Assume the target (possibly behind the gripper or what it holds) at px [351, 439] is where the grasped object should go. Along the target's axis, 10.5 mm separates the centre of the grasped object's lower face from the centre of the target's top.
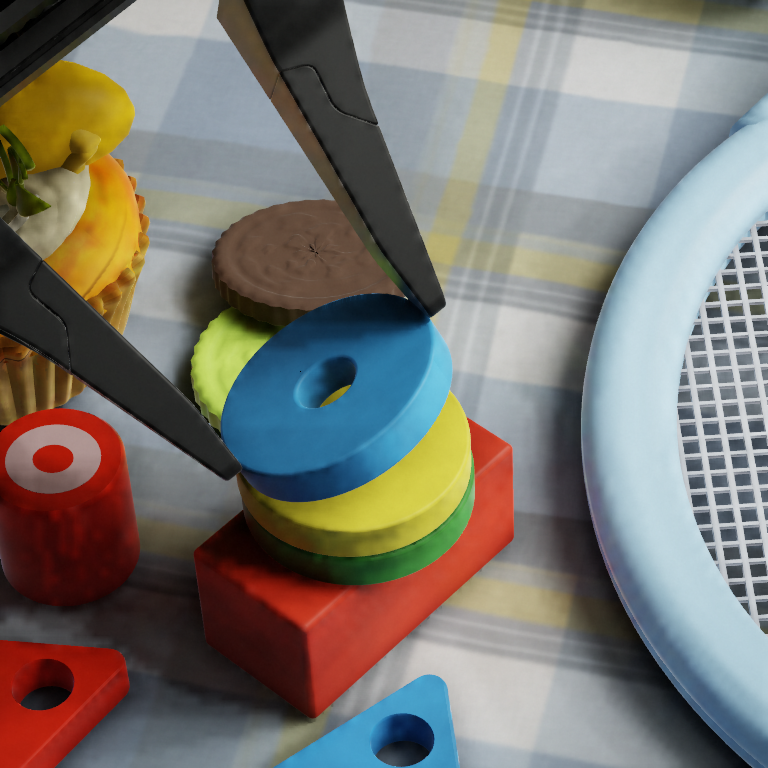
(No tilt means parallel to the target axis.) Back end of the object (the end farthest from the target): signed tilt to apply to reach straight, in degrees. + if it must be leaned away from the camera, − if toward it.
-6°
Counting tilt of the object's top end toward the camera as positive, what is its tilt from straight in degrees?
-6°
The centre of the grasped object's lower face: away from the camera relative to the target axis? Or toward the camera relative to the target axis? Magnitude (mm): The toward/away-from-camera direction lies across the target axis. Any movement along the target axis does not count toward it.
toward, 2.2 mm
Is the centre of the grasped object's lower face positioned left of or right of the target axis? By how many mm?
left, 0.7 mm
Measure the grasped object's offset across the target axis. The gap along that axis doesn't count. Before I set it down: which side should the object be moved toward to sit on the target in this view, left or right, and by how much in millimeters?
Right, 0.7 millimeters
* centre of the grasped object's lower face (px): (345, 410)
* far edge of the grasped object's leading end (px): (344, 330)
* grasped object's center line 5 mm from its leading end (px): (332, 392)
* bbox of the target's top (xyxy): [232, 352, 470, 531]
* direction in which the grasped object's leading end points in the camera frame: [0.46, 0.65, 0.60]
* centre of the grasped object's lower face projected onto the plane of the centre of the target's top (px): (348, 448)
